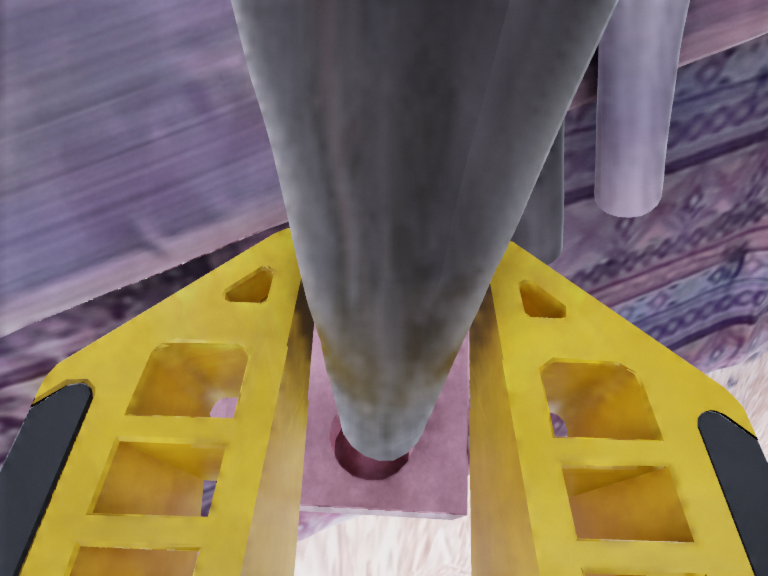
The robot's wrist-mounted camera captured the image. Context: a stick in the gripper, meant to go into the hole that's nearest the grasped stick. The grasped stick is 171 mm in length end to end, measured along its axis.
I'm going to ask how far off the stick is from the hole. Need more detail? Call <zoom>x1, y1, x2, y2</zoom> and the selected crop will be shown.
<zoom>280, 350, 480, 550</zoom>
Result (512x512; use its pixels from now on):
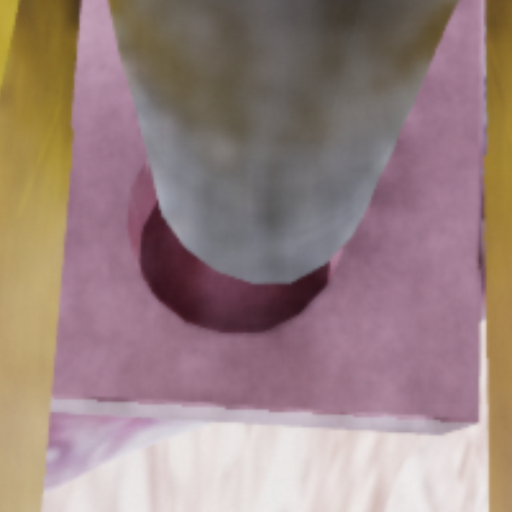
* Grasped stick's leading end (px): (263, 172)

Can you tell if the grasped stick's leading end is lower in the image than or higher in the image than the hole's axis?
Higher
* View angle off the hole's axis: 8°
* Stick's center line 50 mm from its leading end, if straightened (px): (278, 54)
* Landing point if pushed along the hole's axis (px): (260, 194)

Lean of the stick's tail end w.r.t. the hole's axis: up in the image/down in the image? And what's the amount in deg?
0°
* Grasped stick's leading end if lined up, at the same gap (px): (237, 200)

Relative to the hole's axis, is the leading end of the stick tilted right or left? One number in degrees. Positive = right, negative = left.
0

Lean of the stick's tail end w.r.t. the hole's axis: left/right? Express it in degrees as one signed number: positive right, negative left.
0
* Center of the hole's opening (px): (236, 220)
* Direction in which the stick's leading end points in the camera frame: [-0.02, 0.35, 0.94]
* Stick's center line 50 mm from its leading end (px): (273, 56)
